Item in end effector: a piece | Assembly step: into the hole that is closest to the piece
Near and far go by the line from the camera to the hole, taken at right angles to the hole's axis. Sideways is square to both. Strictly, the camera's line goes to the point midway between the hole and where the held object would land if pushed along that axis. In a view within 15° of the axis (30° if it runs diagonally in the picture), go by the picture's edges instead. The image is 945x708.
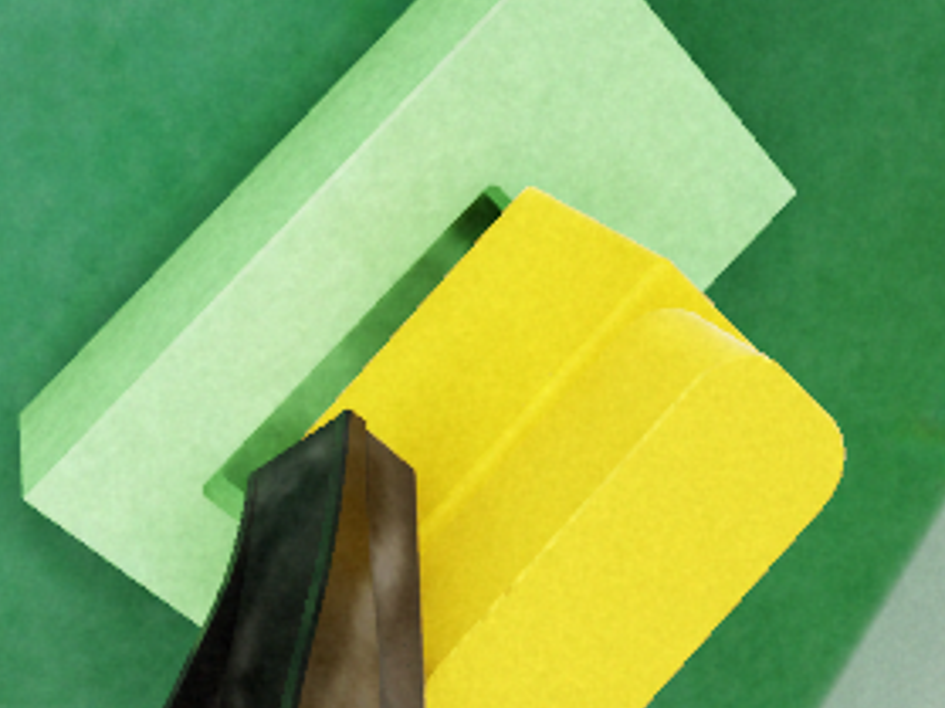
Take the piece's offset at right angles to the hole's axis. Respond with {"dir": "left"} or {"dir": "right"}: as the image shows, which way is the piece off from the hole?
{"dir": "right"}

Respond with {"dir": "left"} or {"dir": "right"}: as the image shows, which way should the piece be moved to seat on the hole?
{"dir": "left"}

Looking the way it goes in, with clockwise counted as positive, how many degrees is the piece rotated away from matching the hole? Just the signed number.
-2

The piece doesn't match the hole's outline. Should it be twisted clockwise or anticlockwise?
clockwise

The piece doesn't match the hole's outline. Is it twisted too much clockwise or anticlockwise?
anticlockwise
